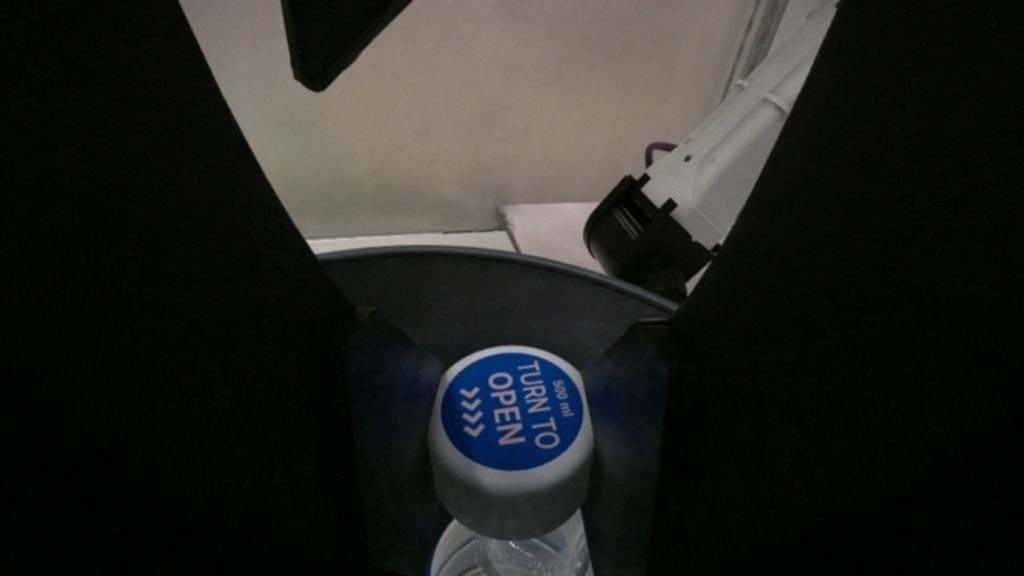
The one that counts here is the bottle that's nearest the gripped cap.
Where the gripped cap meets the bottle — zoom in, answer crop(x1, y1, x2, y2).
crop(340, 276, 640, 576)
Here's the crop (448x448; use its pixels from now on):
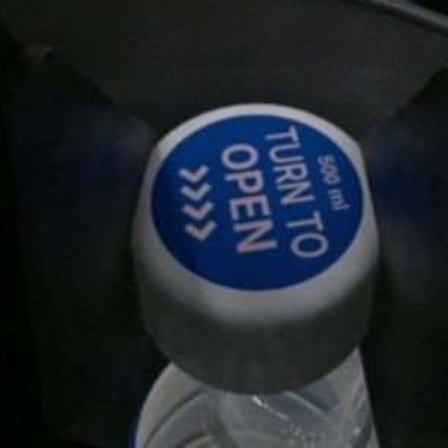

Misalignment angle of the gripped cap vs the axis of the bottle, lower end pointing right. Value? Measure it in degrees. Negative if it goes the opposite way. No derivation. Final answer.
5

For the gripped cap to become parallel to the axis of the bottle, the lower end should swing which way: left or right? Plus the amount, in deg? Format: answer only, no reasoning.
left, 5°

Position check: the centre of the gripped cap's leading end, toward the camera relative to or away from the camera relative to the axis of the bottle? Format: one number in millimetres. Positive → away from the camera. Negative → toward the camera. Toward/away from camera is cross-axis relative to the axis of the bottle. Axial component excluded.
-9.6

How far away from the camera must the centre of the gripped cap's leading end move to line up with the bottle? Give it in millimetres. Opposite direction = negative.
9.6

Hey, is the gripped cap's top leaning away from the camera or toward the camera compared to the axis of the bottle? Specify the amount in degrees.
toward, 2°

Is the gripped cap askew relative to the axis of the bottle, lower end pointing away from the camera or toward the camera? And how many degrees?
away, 2°

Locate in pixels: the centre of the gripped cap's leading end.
(257, 270)

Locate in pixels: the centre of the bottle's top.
(303, 344)

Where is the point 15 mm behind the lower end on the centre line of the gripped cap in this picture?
(257, 200)

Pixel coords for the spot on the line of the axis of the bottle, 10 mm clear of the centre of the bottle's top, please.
(311, 314)

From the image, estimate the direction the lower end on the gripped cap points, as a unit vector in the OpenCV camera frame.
[0.00, 0.78, 0.63]

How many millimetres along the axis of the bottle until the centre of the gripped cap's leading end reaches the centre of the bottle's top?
33.7 mm

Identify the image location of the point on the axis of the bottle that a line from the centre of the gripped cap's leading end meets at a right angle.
(335, 227)

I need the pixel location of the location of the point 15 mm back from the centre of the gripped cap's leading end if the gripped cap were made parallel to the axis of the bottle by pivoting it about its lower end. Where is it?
(269, 199)

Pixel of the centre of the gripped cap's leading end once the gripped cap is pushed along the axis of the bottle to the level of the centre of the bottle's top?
(238, 386)
